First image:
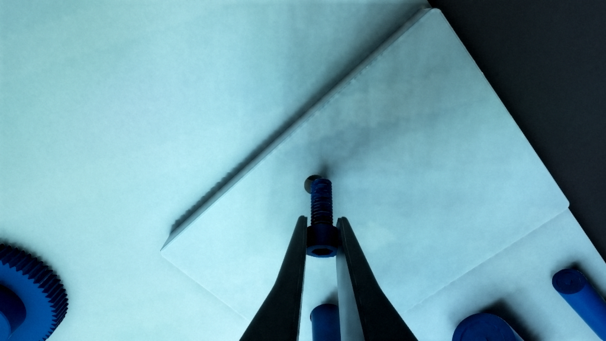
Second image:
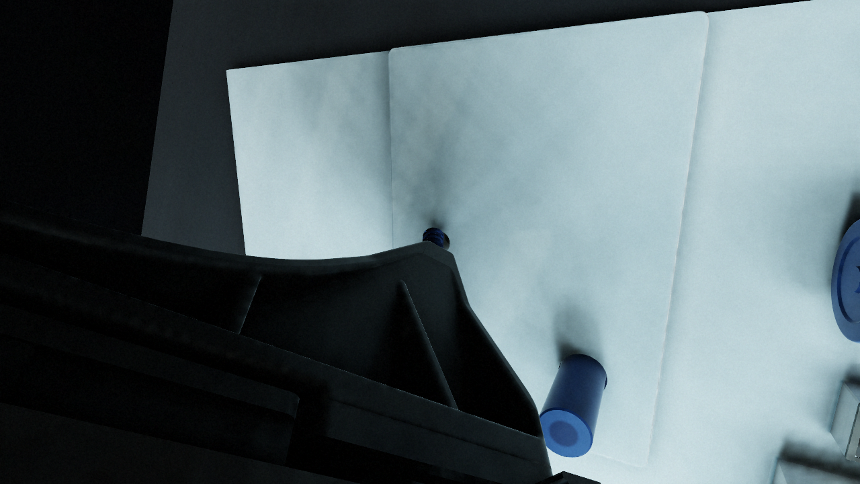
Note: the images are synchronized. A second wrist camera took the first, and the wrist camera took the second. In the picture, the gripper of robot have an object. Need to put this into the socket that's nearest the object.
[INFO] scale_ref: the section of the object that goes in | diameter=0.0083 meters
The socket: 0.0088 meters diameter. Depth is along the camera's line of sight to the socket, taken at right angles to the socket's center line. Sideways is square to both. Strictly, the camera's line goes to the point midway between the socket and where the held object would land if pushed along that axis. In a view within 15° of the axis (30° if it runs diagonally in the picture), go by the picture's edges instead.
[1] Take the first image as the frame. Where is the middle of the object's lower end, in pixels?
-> (321, 183)
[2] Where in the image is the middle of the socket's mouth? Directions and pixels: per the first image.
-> (315, 185)
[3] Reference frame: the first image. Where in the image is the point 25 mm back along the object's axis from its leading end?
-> (321, 242)
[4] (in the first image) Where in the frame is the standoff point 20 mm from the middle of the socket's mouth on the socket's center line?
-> (317, 209)
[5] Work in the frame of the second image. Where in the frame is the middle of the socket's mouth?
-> (439, 242)
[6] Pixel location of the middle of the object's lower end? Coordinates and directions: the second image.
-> (433, 235)
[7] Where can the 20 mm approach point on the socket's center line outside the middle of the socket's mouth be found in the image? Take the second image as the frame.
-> (415, 253)
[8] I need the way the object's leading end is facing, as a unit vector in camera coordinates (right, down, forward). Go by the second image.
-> [0.05, -0.60, 0.80]
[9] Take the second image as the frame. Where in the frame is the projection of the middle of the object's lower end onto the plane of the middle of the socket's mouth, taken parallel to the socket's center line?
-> (438, 233)
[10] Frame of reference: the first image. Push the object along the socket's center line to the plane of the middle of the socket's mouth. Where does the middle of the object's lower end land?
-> (320, 178)
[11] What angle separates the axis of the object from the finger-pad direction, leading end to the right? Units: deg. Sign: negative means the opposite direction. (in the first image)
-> -1
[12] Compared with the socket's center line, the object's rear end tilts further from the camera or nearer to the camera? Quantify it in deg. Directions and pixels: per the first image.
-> Further, 33°
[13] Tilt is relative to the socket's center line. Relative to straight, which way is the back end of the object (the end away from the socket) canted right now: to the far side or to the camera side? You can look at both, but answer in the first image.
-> Far side
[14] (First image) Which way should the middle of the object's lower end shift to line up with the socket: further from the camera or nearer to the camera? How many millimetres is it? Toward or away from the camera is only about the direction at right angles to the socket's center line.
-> Further, 2 mm
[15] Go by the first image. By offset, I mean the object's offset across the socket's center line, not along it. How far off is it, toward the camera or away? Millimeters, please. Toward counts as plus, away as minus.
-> +2 mm
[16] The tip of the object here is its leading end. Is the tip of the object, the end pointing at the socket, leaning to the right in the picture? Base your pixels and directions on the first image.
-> Yes
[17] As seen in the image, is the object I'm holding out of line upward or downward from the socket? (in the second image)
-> upward
